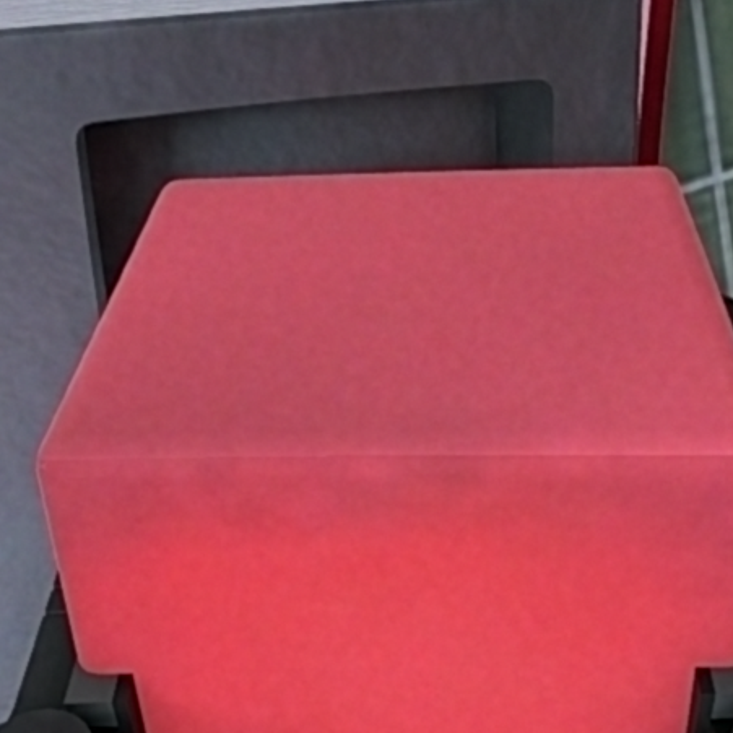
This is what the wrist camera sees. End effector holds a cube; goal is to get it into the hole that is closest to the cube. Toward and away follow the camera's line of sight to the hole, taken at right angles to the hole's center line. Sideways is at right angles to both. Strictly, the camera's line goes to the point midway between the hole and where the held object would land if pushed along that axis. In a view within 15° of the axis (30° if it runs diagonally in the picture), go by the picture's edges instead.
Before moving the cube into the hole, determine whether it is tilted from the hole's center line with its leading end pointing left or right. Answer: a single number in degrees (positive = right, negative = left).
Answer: +16

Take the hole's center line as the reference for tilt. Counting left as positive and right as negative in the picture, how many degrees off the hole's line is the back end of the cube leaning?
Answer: 16°

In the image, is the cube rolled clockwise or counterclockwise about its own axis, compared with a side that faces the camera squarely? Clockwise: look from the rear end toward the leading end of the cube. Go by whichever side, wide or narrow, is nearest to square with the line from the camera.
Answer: Counterclockwise

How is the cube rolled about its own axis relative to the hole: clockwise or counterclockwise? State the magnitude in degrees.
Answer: 0 degrees

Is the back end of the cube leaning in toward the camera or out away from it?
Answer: away

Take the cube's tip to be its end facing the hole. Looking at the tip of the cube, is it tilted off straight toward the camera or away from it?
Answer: Toward
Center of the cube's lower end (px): (417, 372)
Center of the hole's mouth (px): (335, 318)
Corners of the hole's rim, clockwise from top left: (65, 121), (554, 75), (551, 475), (134, 541)
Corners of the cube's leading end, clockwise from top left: (155, 169), (671, 162), (632, 539), (211, 544)
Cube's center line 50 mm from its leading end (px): (415, 604)
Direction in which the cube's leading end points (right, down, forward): [0.00, -0.56, 0.83]
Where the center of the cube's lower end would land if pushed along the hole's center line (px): (384, 311)
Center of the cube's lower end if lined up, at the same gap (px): (363, 381)
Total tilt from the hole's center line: 16 degrees
